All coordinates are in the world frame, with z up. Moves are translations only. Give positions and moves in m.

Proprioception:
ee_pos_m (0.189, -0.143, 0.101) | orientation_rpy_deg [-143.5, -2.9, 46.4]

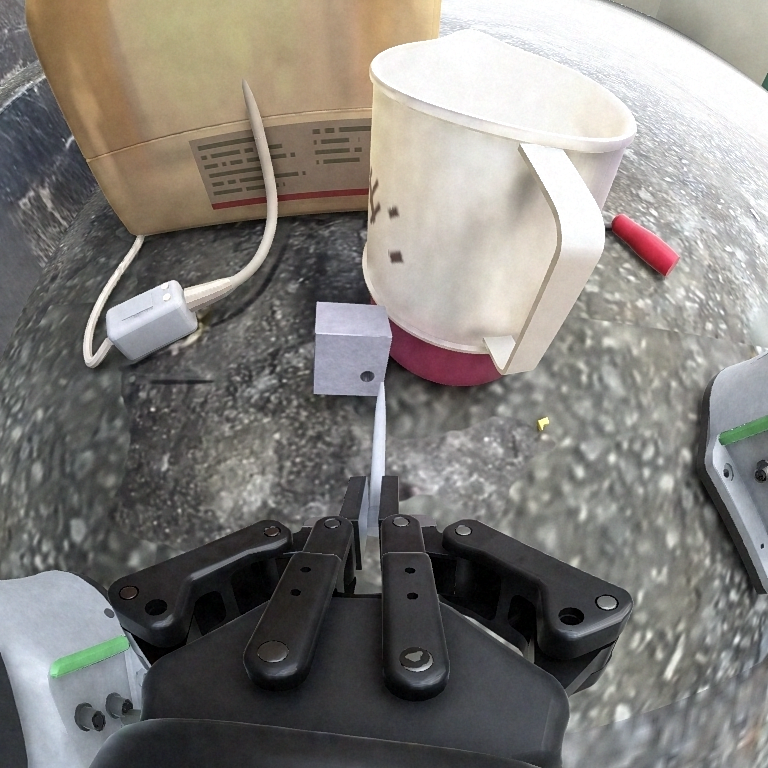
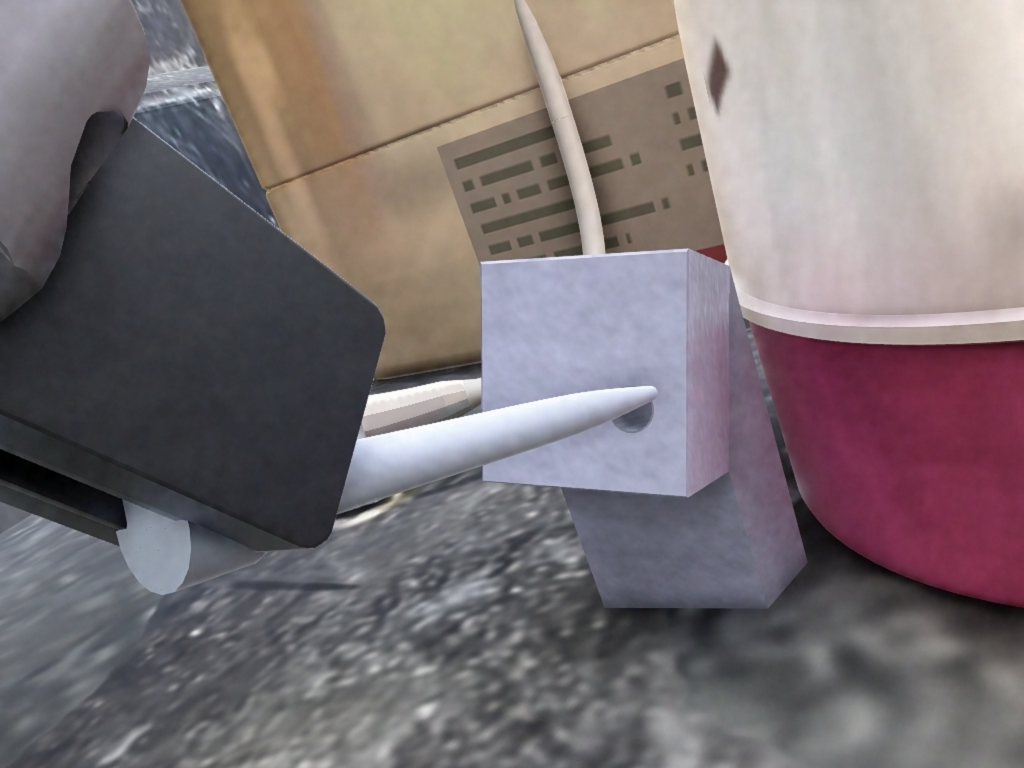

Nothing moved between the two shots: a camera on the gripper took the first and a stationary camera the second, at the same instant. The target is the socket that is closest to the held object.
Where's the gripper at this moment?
(0.189, -0.143, 0.101)
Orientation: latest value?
[-143.5, -2.9, 46.4]
